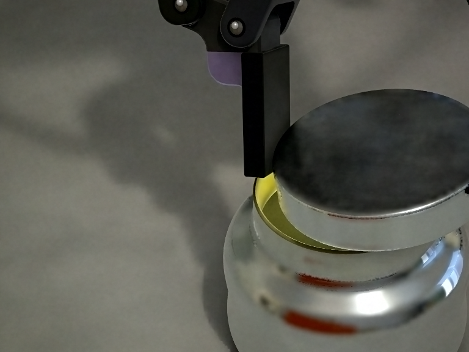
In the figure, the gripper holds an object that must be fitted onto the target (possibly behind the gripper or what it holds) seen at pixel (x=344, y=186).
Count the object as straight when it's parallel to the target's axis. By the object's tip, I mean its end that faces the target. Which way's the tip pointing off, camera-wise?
Toward the camera.
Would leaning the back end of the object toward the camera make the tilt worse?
No
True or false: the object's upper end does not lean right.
true
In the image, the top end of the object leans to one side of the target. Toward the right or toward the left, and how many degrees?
Toward the left, 7°
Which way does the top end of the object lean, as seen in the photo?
Left
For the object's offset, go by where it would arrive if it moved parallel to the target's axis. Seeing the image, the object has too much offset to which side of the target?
The right
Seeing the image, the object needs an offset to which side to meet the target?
The left
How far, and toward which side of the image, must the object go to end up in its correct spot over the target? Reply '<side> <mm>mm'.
left 12mm
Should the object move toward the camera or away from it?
away
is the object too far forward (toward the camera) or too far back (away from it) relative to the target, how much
too far forward, 7 mm
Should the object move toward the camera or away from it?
away
